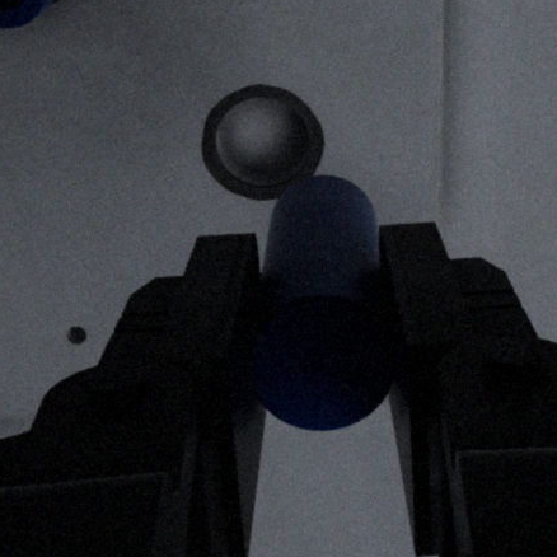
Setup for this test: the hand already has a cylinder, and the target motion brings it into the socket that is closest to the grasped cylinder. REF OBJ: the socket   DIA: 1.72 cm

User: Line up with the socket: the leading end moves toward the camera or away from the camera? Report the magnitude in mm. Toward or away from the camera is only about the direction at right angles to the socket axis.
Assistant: Toward, 1.8 mm
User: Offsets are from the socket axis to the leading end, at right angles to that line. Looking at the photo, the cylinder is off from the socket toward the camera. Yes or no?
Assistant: No
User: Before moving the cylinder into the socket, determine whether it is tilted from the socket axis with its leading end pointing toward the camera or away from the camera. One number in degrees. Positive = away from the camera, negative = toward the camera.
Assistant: 3
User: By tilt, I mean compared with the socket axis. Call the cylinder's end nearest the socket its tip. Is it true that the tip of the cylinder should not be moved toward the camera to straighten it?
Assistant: No
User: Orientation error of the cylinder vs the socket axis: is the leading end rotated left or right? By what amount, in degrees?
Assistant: Right, 1°
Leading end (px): [323, 225]
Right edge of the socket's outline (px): [310, 146]
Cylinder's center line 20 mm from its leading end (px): [323, 271]
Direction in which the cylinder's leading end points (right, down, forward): [-0.05, -0.28, 0.96]
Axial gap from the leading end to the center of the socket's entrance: 33.5 mm
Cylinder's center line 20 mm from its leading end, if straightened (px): [324, 280]
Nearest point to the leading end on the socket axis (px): [252, 209]
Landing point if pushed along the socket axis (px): [322, 157]
